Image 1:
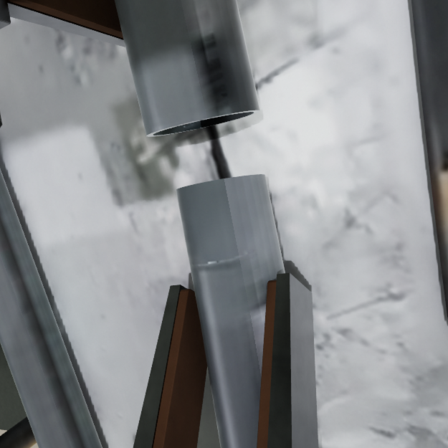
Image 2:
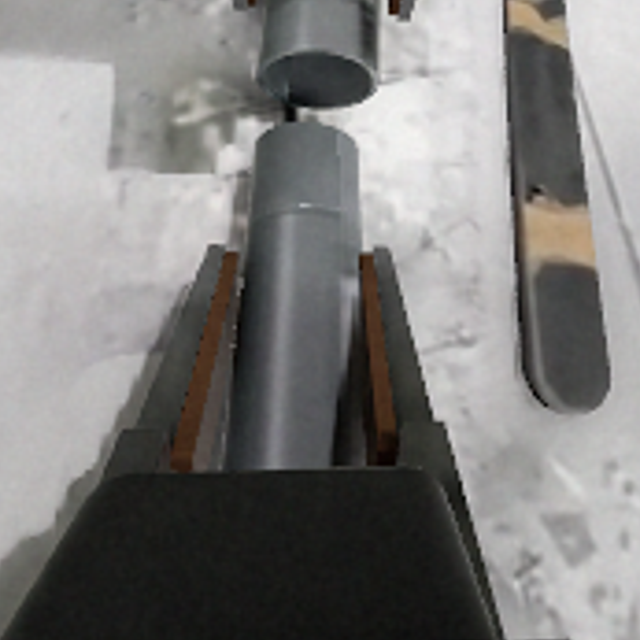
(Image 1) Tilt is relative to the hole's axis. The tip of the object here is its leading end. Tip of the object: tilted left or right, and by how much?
Right by 4°
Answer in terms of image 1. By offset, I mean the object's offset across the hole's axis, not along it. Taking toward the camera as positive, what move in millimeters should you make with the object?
5.3 mm
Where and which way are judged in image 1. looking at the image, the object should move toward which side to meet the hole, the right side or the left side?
the left side
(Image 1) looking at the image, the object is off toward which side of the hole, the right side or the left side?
the right side
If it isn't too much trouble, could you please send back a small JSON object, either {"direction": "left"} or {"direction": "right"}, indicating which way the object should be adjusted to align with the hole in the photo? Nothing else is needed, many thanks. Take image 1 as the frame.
{"direction": "left"}
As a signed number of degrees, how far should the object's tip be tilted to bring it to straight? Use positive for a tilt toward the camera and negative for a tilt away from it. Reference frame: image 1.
+8°
